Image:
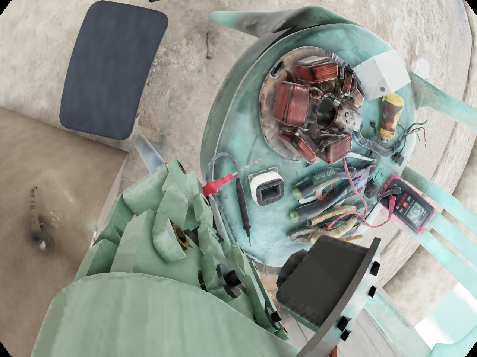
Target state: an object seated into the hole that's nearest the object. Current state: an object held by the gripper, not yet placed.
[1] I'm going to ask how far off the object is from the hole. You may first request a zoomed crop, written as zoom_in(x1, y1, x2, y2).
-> zoom_in(170, 0, 410, 240)
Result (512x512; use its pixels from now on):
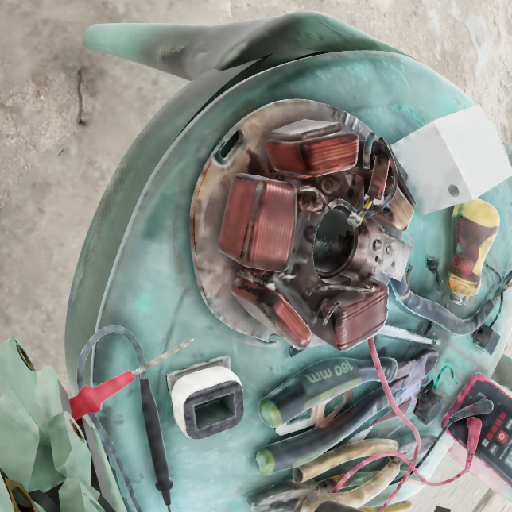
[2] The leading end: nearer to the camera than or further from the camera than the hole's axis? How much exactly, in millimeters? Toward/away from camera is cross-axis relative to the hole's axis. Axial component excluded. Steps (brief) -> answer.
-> Leading end at (194, 338), hole at (453, 190)
Gap along the axis ≈ 152.7 mm
Pushed straight in, it lands at (460, 184)
Its miss has a component of 9.2 px nearer to the camera
Scale that way ≈ 1.43 px/mm
Offset = 9.2 / 1.43 = 6.4 mm
Answer: nearer, 6.4 mm
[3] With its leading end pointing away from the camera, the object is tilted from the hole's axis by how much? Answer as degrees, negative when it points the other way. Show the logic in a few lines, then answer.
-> If it were straight, the object would be seen about 80° from end-on
It's seen about 82° from end-on
Its rear end leans 82 - 80 = 2° further from the camera, so its leading end points nearer to the camera
Answer: -2
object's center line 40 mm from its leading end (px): (92, 398)
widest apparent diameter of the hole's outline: 14 px
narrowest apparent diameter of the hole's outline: 10 px
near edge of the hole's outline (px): (458, 188)
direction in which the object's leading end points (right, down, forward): [0.86, -0.51, 0.00]
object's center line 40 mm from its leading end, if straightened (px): (92, 399)
